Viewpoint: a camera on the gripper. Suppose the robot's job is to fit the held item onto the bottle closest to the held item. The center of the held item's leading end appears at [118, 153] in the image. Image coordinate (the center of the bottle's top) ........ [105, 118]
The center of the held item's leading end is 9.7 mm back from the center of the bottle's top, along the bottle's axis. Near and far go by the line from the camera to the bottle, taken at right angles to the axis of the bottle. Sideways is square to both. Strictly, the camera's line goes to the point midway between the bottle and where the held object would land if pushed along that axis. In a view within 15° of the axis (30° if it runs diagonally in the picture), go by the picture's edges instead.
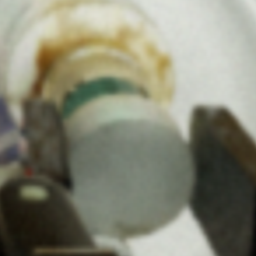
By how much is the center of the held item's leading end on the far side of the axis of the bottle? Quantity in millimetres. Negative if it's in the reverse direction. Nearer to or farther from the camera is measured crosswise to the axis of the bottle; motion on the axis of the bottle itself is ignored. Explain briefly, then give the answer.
Leading end at [118, 153], bottle at [105, 118]
Gap along the axis ≈ 9.7 mm
Pushed straight on, it lands at [109, 133]
Its miss has a component of 15.5 px away from the camera
Scale that way ≈ 4.18 px/mm
Offset = 15.5 / 4.18 = 3.7 mm
Answer: 3.7

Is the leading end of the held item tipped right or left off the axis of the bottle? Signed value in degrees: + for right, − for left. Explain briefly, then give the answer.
Leading end at [118, 153]
10 mm back along its center line: [127, 176]
If it were straight, that would be at [128, 177]
The difference has a component of 0.2 px left
At about 5.12 px/mm, that's 0.2 / 5.12 = 0.0 mm
Its tail end leans asin(0.0 / 10) = 0° that way
Answer: 0

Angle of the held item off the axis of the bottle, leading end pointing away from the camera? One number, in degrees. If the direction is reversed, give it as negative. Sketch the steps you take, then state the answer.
If it were straight, the held item would be seen about 29° from end-on
It's seen about 28° from end-on
Its tail end leans 29 - 28 = 1° toward the camera, so its leading end points away from the camera
Answer: 1
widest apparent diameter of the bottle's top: 97 px
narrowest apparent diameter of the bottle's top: 89 px
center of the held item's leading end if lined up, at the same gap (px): [114, 137]
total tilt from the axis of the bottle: 1°
